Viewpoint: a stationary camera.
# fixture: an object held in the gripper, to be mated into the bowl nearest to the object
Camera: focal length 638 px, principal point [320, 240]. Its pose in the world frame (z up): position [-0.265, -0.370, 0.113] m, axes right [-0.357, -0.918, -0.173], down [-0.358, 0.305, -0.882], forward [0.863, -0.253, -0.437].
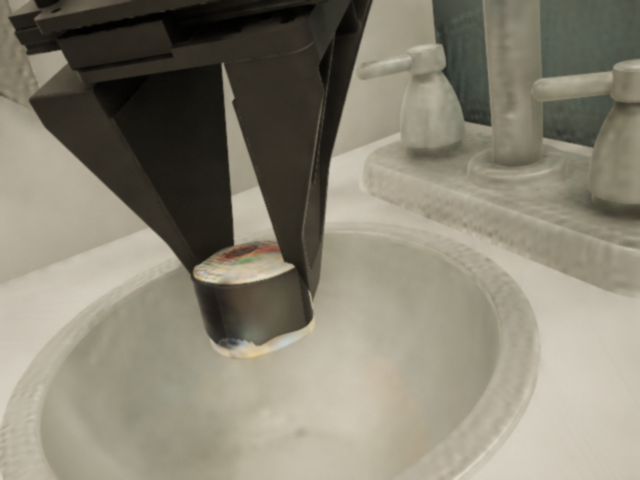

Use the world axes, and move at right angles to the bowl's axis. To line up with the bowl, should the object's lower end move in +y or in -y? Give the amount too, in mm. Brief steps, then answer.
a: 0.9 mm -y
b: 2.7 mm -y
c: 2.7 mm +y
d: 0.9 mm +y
Move right ≈ 1.7 mm, along [-0.15, -0.99, 0.00]
Move away from the camera ≈ 6.8 mm, along [0.99, -0.15, 0.00]
y: 1.7 × -0.99 + 6.8 × -0.15 = -2.7 mm
Answer: b
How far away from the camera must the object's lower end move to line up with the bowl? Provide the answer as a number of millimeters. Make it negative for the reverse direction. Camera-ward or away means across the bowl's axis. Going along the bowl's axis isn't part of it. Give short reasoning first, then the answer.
Lower end at [261, 334], bowl at [267, 333]
Gap along the axis ≈ 4.8 mm
Pushed straight in, it lands at [265, 347]
Its miss has a component of 12.2 px towards the camera
Scale that way ≈ 1.81 px/mm
Offset = 12.2 / 1.81 = 6.7 mm
Answer: +6.7
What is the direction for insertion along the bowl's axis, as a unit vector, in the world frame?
[0.00, 0.00, -1.00]
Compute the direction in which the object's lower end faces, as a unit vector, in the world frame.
[-0.13, 0.08, -0.99]
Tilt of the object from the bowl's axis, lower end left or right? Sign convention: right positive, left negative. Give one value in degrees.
-3
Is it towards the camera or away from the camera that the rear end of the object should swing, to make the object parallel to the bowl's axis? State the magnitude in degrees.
Towards, 8 deg
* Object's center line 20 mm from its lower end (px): [249, 272]
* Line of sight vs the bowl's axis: 57 deg
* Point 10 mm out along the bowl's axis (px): [260, 307]
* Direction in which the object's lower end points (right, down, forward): [0.14, 0.94, 0.30]
